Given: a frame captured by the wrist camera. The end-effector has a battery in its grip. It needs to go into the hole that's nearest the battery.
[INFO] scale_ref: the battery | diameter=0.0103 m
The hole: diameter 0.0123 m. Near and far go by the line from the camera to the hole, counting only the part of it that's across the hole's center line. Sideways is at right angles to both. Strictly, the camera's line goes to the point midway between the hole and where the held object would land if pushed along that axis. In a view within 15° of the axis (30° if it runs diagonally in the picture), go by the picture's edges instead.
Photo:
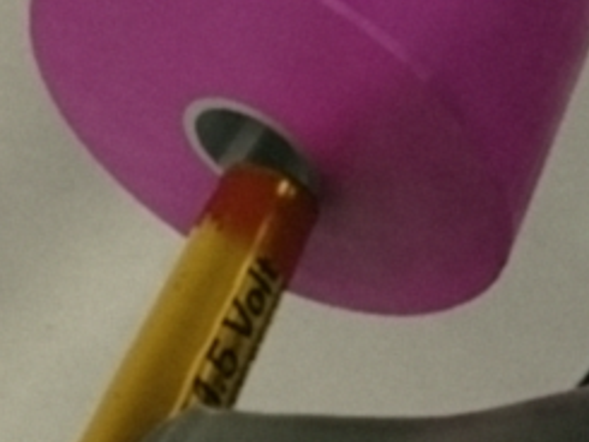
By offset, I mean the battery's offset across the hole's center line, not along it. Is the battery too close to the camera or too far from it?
Too far

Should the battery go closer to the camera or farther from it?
Closer

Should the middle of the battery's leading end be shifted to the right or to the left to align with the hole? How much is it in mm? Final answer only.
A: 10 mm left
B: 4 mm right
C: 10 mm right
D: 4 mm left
D

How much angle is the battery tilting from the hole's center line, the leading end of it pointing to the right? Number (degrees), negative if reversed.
-5

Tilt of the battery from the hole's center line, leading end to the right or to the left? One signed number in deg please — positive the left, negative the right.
5
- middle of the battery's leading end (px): [273, 191]
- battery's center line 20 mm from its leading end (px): [177, 385]
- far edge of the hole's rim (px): [234, 178]
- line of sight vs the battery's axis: 62°
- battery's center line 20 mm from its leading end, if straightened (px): [159, 375]
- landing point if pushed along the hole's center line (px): [278, 181]
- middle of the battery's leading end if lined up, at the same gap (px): [243, 162]
